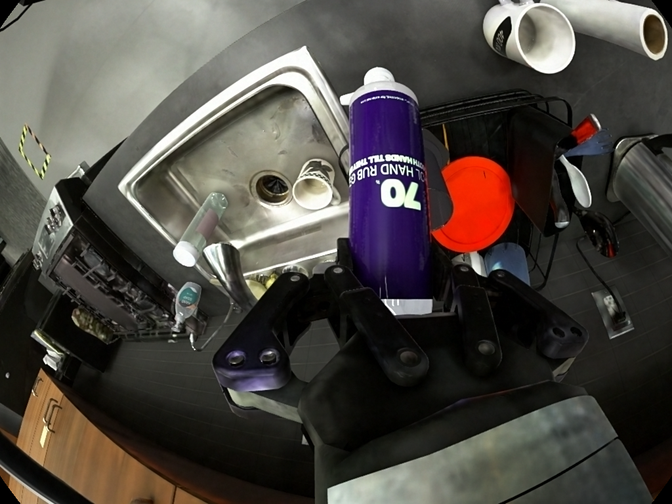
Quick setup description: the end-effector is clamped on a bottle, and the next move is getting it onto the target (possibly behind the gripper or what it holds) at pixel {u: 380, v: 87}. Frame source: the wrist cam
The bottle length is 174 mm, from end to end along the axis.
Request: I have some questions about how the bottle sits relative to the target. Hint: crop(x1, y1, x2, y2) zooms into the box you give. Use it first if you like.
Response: crop(330, 50, 470, 190)
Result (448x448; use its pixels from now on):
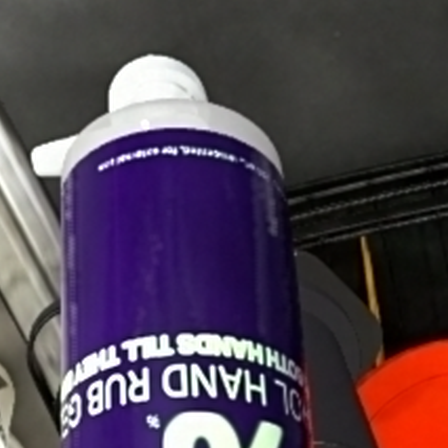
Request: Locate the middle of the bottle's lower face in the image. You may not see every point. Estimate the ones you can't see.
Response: [170, 162]
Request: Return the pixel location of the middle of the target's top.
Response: [160, 119]
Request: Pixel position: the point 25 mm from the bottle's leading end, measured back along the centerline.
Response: [177, 252]
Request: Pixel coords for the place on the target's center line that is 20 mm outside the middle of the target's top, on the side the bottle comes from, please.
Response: [164, 136]
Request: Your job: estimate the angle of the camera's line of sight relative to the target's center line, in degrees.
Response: 13
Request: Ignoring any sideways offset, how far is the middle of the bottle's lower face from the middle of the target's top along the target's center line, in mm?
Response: Can't tell exactly from nearly end-on: roughly 28 to 53 mm. A look from the side would settle it.
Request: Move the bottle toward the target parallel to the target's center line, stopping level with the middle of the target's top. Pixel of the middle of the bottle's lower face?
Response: [162, 121]
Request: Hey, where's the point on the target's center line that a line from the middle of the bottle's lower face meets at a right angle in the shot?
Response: [169, 160]
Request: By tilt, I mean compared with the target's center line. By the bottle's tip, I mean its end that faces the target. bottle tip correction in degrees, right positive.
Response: 3
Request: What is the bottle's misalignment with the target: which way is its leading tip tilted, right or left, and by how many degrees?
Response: Left, 3 degrees
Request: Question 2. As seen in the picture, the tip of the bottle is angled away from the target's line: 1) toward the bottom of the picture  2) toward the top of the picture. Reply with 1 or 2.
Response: 2
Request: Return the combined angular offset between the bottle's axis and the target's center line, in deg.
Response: 33
